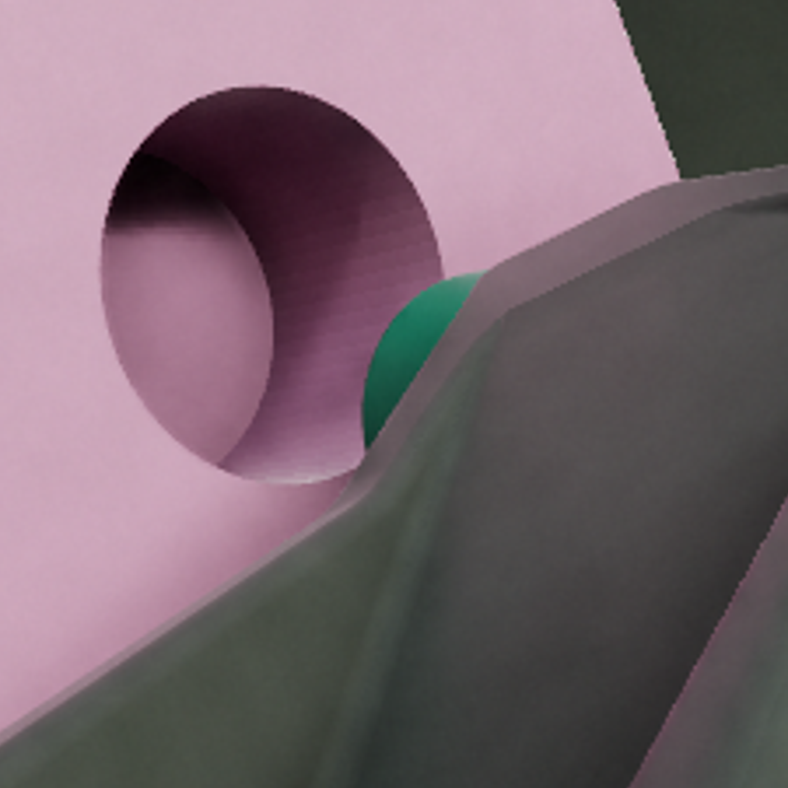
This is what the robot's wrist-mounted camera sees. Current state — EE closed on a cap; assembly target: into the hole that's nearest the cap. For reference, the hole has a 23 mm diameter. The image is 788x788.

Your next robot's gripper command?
Tilt the cap's rear end 4 degrees toward the top of the picture and 6 degrees further from the camera, pivoting on its leading end. Move the cap 10 mm toward the top of the picture and 10 mm nearer to the camera. Then push it straight in.
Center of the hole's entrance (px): (287, 282)
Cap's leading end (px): (479, 412)
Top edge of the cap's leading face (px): (459, 272)
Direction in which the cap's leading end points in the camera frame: [-0.72, 0.07, 0.69]
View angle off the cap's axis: 36 degrees
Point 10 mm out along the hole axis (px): (399, 256)
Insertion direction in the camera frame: [-0.77, 0.15, 0.62]
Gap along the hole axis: 2 mm
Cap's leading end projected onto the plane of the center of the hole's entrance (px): (453, 416)
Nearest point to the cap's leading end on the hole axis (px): (313, 276)
